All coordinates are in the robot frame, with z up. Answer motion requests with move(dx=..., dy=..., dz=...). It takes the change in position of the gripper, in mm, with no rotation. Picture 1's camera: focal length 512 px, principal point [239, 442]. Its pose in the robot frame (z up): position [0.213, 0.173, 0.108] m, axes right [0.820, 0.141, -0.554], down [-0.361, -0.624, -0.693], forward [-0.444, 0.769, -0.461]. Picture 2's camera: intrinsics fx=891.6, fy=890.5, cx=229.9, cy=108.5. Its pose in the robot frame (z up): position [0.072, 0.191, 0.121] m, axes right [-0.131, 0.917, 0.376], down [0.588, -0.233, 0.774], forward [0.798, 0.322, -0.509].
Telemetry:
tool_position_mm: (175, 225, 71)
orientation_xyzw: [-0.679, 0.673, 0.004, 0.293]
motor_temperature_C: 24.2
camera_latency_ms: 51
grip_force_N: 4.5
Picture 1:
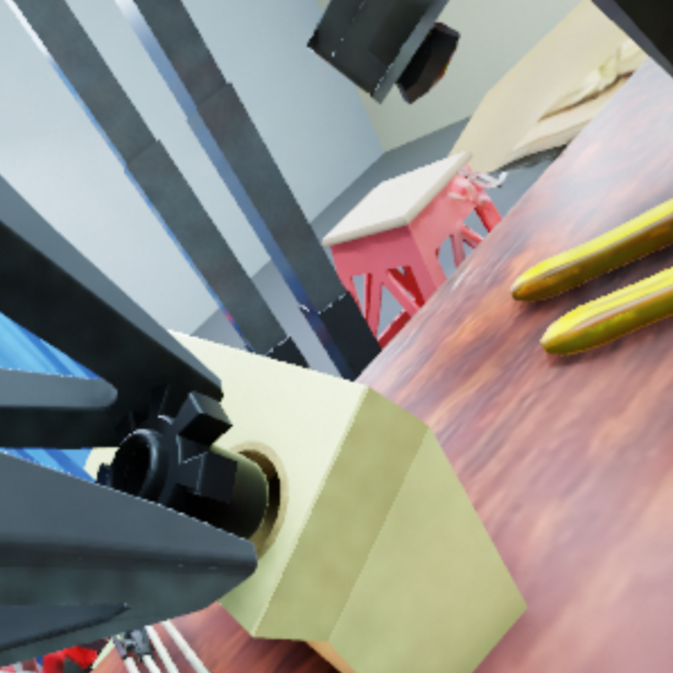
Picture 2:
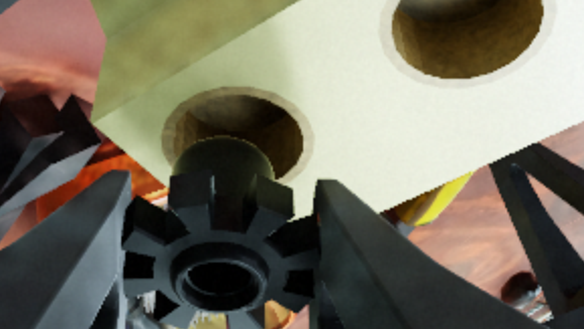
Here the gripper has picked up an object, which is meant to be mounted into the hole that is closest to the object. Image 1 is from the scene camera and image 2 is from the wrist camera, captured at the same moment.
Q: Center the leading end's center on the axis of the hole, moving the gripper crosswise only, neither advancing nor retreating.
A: move(dx=-3, dy=2, dz=0)
